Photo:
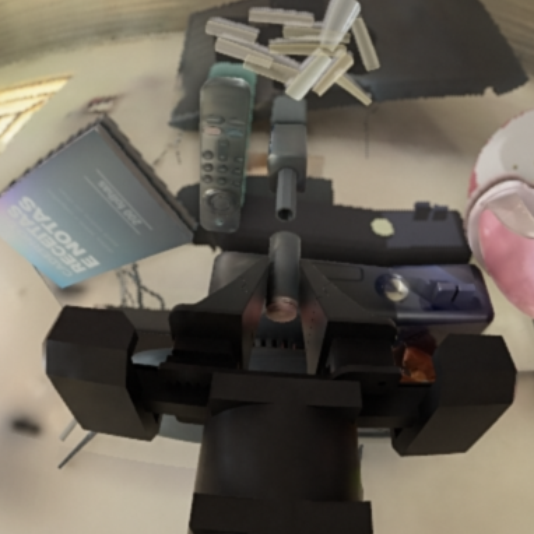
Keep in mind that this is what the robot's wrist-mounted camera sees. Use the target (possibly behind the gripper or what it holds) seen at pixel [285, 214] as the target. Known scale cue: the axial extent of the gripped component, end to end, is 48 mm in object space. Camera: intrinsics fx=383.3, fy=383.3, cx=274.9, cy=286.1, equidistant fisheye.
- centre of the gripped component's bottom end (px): (285, 240)
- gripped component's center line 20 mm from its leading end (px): (283, 270)
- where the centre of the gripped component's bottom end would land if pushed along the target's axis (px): (286, 212)
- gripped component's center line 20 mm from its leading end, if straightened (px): (284, 267)
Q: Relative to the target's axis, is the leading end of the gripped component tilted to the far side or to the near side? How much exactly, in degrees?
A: 6.9° to the near side
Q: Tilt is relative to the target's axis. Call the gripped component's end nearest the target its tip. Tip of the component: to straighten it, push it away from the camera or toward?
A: Away
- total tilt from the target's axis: 6.9°
